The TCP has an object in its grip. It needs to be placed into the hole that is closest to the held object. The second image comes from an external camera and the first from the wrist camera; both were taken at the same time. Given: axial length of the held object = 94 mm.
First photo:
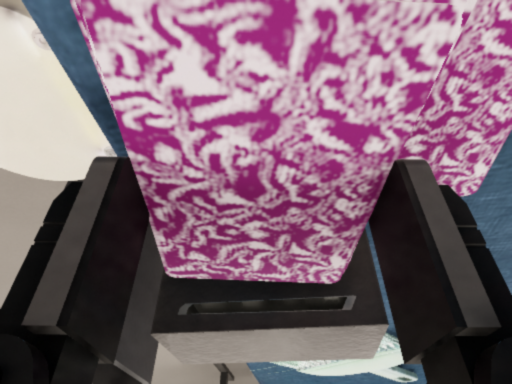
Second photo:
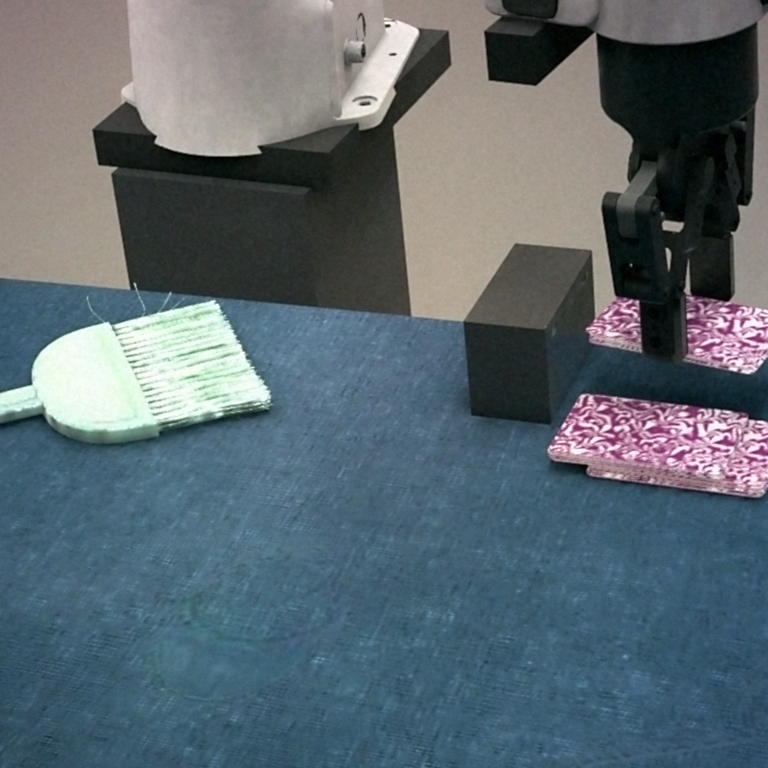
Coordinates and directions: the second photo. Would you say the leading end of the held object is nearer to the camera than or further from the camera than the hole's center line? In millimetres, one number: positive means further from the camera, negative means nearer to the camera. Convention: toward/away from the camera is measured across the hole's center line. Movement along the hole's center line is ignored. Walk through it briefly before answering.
The second photo: leading end at (605, 310), hole at (570, 303)
The first photo: leading end at (257, 277), hole at (265, 306)
Let g be the gap along the axis, d the offset away from the second photo's camera, and s the offset downward in the second photo
s ≈ 2.0 mm
In the second photo it looks 18.5 mm out along the axis: 0.96 g + 0.27 d = 18.5
In the first photo it looks 0.2 mm across the axis (right is positive): -0.71 d + 0.7 s = 0.2
Solving: g = 18.8 mm, d = 1.7 mm
=> 1.7
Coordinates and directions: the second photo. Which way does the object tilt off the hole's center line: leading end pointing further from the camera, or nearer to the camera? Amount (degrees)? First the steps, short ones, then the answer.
If it were straight, the object would be seen about 75° from end-on
It's seen about 69° from end-on
Its back end leans 75 - 69 = 6° nearer to the camera, so its leading end points further from the camera
=> further, 6°
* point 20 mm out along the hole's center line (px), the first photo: (258, 282)
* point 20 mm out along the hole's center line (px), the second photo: (607, 306)
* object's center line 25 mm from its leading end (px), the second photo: (650, 319)
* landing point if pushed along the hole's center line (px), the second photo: (570, 306)
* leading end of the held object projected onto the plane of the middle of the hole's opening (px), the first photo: (264, 300)
